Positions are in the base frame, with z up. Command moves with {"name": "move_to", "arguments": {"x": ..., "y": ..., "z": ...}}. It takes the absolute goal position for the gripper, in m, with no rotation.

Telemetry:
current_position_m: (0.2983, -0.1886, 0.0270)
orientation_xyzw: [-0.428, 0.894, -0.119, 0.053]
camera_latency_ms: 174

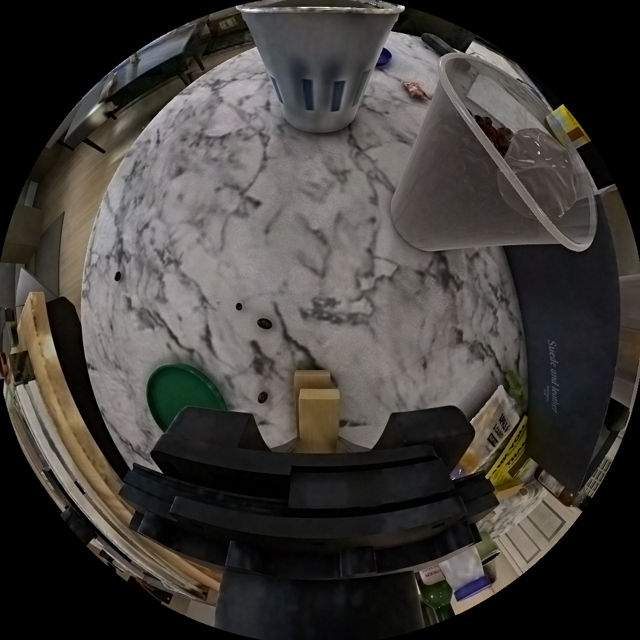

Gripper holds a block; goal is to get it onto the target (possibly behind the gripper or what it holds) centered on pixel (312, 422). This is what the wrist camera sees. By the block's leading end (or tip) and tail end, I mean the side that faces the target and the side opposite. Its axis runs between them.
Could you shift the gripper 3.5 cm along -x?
{"name": "move_to", "arguments": {"x": 0.2633, "y": -0.1886, "z": 0.0270}}

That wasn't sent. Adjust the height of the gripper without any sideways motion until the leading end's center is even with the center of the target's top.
{"name": "move_to", "arguments": {"x": 0.2983, "y": -0.1886, "z": 0.0200}}

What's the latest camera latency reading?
174 ms
